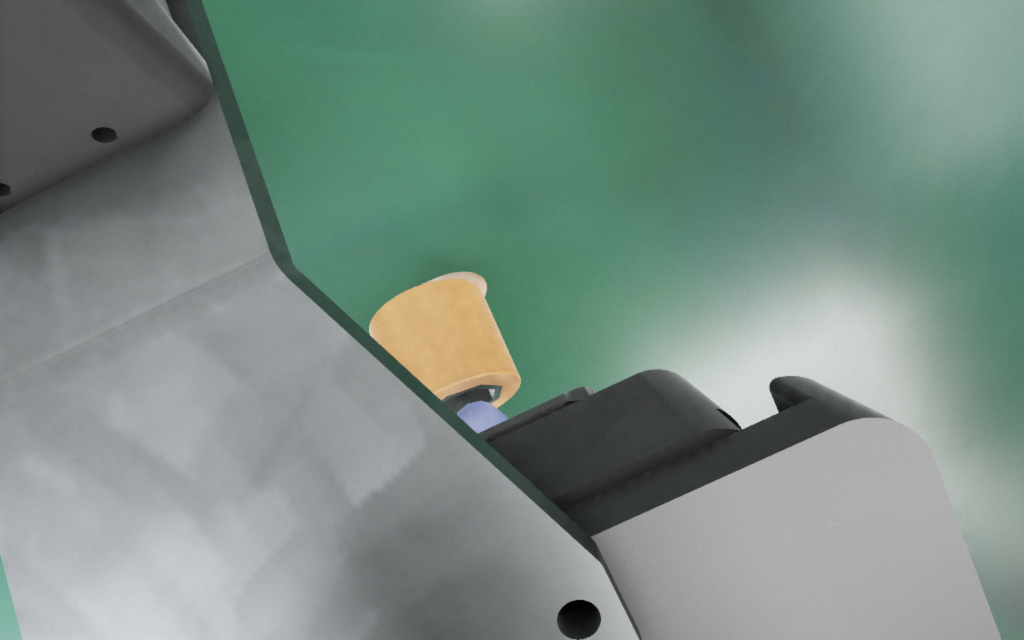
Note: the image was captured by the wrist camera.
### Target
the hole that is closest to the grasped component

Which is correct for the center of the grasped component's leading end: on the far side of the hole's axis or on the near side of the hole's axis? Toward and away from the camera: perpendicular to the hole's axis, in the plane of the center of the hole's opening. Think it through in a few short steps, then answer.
Leading end at (474, 411), hole at (463, 405)
Gap along the axis ≈ 3.4 mm
Pushed straight in, it lands at (469, 400)
Its miss has a component of 1.9 px to the near side
Scale that way ≈ 1.14 px/mm
Offset = 1.9 / 1.14 = 1.7 mm
Answer: near side
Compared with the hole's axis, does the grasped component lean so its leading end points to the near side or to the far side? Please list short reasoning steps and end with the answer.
Leading end at (474, 411)
10 mm back along its center line: (484, 443)
If it were straight, that would be at (487, 445)
The difference has a component of 2.2 px to the near side
At about 0.92 px/mm, that's 2.2 / 0.92 = 2.4 mm
Its rear end leans asin(2.4 / 10) = 14° that way, so its leading end points to the far side
Answer: far side
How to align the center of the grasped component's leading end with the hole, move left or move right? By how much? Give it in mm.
left, 2.2 mm
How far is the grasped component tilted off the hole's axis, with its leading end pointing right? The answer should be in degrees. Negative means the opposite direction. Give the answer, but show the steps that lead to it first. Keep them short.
Leading end at (474, 411)
10 mm back along its center line: (484, 443)
If it were straight, that would be at (487, 445)
The difference has a component of 1.9 px left
At about 3.84 px/mm, that's 1.9 / 3.84 = 0.5 mm
Its rear end leans asin(0.5 / 10) = 3° that way, so its leading end points right
Answer: 3
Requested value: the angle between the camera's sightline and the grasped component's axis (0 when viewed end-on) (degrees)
59°
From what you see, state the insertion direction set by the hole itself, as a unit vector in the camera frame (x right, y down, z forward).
[-0.38, -0.83, 0.41]
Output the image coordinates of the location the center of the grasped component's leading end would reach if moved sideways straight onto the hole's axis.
(467, 416)
